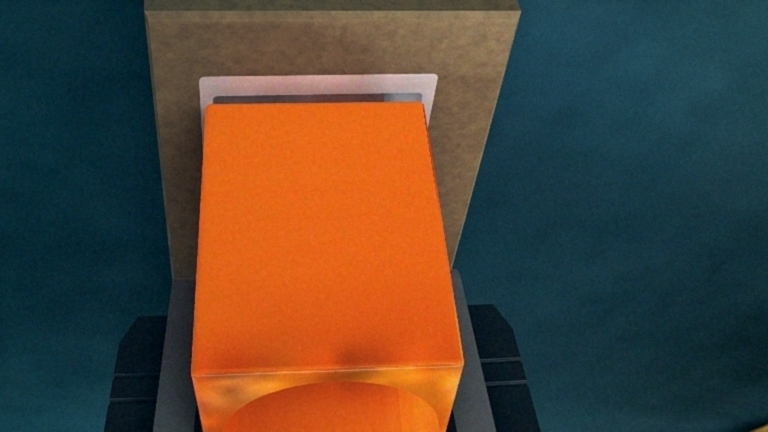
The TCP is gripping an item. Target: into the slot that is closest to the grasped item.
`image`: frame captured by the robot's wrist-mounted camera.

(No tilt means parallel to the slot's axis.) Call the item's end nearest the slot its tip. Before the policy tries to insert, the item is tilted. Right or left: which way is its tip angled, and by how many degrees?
Right, 4 degrees
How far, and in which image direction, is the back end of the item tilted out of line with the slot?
4° to the left
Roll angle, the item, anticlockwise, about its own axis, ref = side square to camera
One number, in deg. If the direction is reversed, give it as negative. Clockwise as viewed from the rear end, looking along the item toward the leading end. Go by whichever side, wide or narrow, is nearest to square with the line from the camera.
-2
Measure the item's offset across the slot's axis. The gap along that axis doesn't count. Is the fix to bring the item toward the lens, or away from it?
Away from the lens, 5 mm.
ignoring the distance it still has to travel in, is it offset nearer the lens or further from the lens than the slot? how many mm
nearer the lens, 5 mm
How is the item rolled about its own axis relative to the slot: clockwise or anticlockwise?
Anticlockwise
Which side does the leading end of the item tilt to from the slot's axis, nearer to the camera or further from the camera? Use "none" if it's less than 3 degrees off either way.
none
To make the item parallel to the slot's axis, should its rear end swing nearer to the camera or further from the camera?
Nearer
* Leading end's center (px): [314, 238]
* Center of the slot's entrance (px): [309, 233]
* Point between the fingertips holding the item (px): [318, 344]
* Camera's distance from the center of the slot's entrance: 15.4 cm
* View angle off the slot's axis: 50 degrees
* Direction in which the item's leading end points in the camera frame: [-0.08, -0.78, 0.62]
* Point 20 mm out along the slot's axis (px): [322, 332]
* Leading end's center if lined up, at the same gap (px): [312, 259]
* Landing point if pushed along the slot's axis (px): [311, 212]
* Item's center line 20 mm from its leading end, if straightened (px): [328, 342]
